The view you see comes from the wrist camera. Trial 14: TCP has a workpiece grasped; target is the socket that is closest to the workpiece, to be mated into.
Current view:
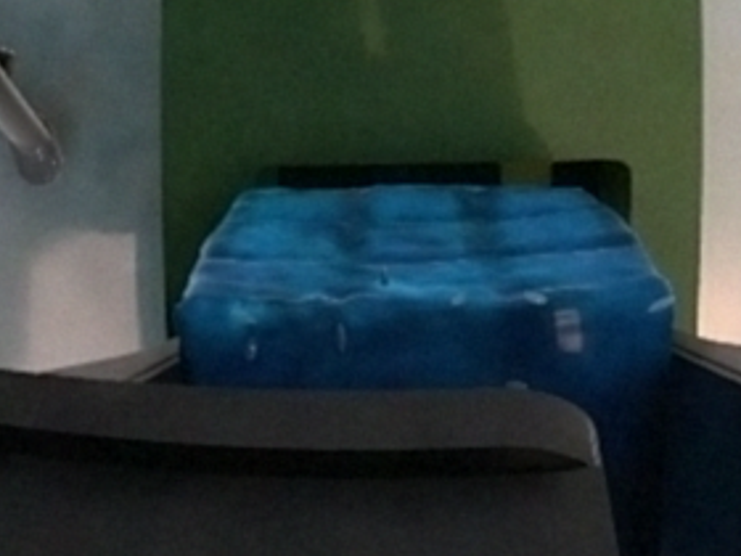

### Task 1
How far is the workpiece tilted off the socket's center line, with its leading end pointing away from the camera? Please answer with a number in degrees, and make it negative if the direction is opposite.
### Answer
-2

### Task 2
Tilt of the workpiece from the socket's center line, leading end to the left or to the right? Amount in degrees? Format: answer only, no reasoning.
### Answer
0 degrees
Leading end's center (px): (416, 341)
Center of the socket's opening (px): (444, 332)
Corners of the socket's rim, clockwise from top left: (255, 160), (631, 157), (622, 475), (264, 481)
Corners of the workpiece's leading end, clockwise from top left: (239, 184), (588, 178), (583, 471), (254, 478)
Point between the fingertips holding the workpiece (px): (414, 344)
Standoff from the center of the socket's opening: 3.4 mm
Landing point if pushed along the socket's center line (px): (416, 335)
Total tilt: 2 degrees
